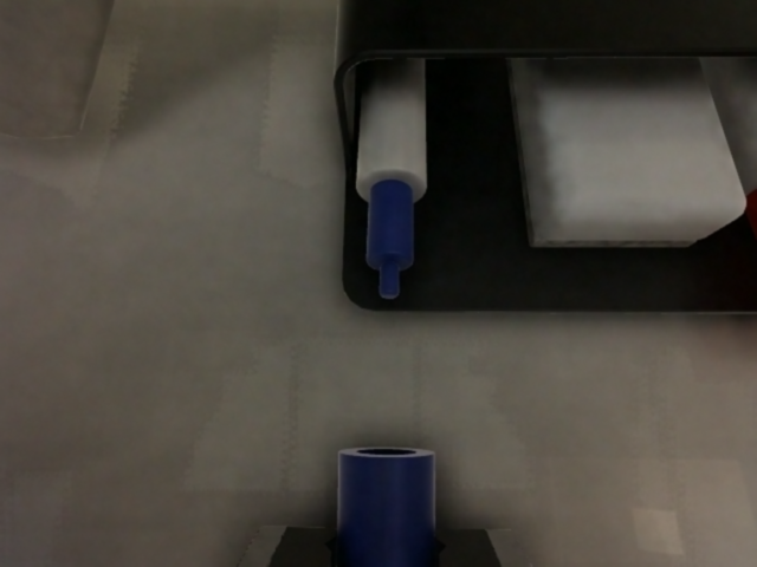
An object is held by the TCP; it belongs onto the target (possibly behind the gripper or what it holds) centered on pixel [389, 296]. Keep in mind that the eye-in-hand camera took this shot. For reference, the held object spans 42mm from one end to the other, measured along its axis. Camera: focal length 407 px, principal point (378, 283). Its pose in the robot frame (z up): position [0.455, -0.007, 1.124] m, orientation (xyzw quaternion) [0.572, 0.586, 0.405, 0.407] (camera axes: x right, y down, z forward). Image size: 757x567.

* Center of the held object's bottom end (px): (386, 451)
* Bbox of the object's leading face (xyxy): [339, 447, 434, 457]
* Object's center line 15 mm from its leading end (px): (386, 537)
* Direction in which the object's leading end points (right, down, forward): [0.01, -0.96, 0.29]
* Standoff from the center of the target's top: 32.4 mm
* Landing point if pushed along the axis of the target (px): (387, 296)
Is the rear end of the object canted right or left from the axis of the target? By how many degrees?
Right, 0.2°
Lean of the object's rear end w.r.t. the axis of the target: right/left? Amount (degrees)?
Right, 0.2°
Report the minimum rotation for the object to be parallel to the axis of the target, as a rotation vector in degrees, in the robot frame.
[0, -3, 0]
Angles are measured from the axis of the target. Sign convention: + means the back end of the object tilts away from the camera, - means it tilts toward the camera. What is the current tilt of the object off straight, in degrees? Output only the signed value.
+2.8
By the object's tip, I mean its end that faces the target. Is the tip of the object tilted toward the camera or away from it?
toward
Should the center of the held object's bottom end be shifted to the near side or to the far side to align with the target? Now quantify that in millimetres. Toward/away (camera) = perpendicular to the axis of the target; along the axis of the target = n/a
0.0 mm
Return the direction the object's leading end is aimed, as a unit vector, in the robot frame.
[-0.05, 0.00, -1.00]
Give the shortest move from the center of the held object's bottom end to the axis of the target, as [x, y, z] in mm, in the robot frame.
[0.0, 0.3, 0.0]
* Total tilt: 2.8°
